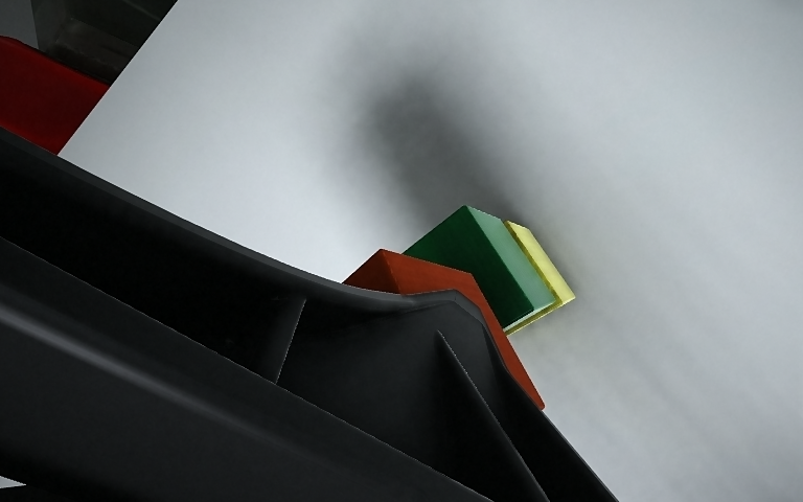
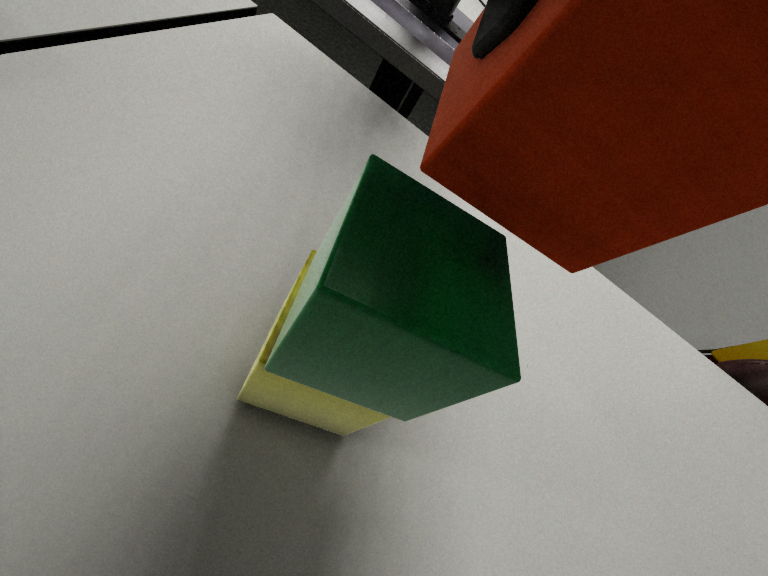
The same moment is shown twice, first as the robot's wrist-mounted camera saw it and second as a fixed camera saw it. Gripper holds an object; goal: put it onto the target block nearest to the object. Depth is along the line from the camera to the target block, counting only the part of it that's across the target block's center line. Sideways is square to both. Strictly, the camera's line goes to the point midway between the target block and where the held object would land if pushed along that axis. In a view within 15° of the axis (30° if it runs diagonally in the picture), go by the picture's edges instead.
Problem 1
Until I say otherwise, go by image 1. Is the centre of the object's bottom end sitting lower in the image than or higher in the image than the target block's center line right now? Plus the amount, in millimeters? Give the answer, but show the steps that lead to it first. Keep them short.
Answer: Leading end at (450, 368), target block at (448, 288)
Gap along the axis ≈ 17.9 mm
Pushed straight on, it lands at (468, 358)
Its miss has a component of 73.4 px toward the bottom of the picture
Scale that way ≈ 2.51 px/mm
Offset = 73.4 / 2.51 = 29.2 mm
Answer: 29.2 mm lower
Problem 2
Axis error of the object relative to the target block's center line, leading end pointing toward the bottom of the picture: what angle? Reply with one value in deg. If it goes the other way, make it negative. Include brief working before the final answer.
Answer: Leading end at (450, 368)
10 mm back along its center line: (435, 369)
If it were straight, that would be at (438, 374)
The difference has a component of 5.7 px toward the top of the picture
At about 3.07 px/mm, that's 5.7 / 3.07 = 1.9 mm
Its back end leans asin(1.9 / 10) = 11° that way, so its leading end points toward the bottom of the picture
Answer: +11
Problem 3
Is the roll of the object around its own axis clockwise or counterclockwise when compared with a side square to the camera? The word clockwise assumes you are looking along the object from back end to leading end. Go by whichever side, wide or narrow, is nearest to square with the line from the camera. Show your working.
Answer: Across its leading end, its midline runs from (423, 308) to (483, 439)
Square to the camera, that would run from (442, 299) to (459, 444)
So it's rolled about 22° counterclockwise
Answer: counterclockwise
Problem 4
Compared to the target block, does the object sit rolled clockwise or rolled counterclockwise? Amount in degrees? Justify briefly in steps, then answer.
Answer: Across its leading end, its midline runs from (423, 308) to (483, 439)
Matched to the target block, that would run from (424, 307) to (482, 439)
So it's rolled about 1° counterclockwise
Answer: 1° counterclockwise
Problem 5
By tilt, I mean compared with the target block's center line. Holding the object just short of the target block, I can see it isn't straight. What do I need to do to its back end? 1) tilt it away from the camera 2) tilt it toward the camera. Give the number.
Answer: 2
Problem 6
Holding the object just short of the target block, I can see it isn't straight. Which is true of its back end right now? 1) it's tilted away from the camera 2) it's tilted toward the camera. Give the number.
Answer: 1
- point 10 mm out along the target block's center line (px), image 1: (438, 288)
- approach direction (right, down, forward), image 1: [0.51, 0.04, 0.86]
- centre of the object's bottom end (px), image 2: (509, 159)
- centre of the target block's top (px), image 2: (439, 254)
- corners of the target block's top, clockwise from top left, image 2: (371, 150), (507, 235), (524, 383), (315, 287)
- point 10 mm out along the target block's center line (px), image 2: (466, 228)
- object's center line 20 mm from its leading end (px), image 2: (583, 100)
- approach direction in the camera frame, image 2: [-0.48, 0.49, 0.73]
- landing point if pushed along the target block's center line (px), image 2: (466, 204)
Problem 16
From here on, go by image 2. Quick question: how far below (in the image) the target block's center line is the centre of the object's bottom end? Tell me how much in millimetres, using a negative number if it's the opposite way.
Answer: -4.6
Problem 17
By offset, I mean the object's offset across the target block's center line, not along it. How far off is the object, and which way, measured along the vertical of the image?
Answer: 4.6 mm toward the top
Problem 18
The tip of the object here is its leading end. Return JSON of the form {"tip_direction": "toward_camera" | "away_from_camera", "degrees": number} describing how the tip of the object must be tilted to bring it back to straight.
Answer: {"tip_direction": "toward_camera", "degrees": 9}
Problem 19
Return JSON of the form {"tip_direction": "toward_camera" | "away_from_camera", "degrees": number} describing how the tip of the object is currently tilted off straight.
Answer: {"tip_direction": "away_from_camera", "degrees": 9}
